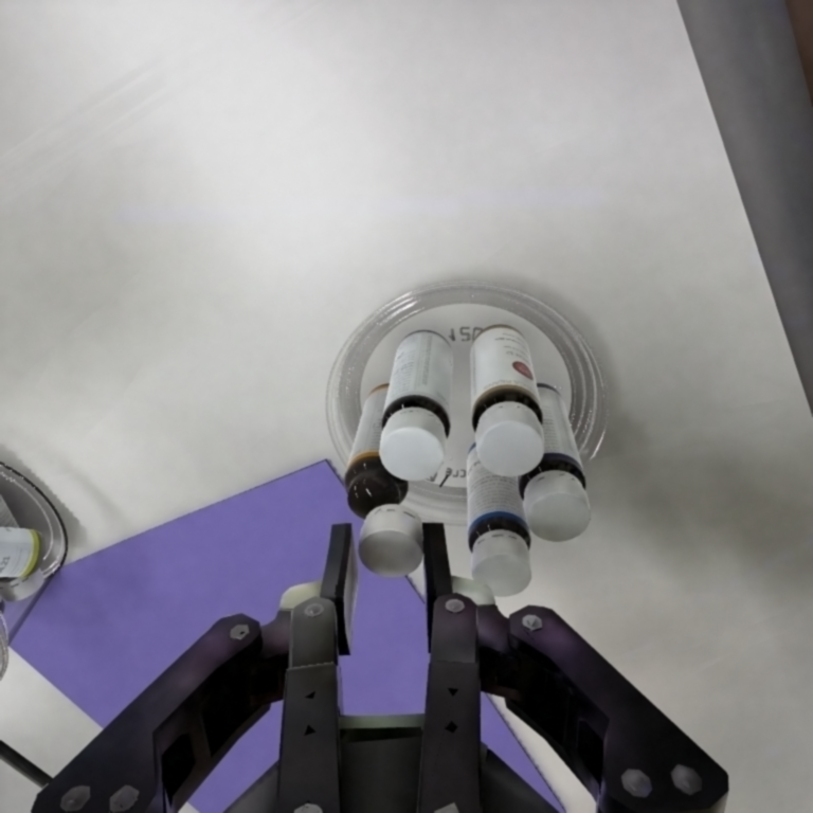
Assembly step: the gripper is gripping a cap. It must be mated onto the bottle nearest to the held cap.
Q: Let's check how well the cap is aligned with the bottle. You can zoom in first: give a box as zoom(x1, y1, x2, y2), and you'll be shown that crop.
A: zoom(320, 440, 460, 580)
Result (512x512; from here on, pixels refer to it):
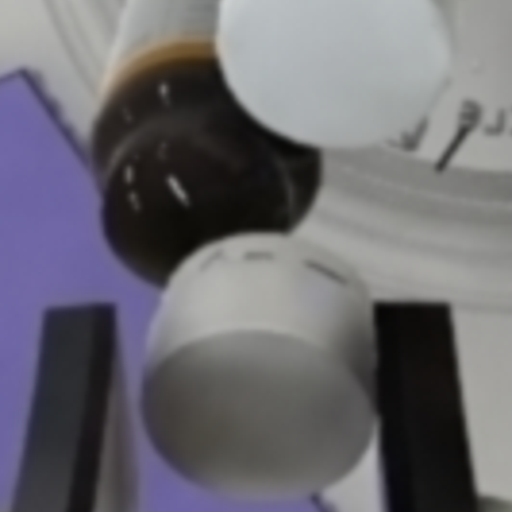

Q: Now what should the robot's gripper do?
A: Move the cap 8.8 mm left and 2.5 mm to the near side. Then guide it straight on.
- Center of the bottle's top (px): [193, 223]
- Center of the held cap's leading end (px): [269, 317]
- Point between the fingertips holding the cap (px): [259, 392]
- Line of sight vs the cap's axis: 42°
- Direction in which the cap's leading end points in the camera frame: [0.07, -0.51, 0.86]
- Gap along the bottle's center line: 8.7 mm
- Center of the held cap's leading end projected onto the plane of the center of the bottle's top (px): [278, 258]
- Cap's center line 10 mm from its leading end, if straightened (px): [259, 390]
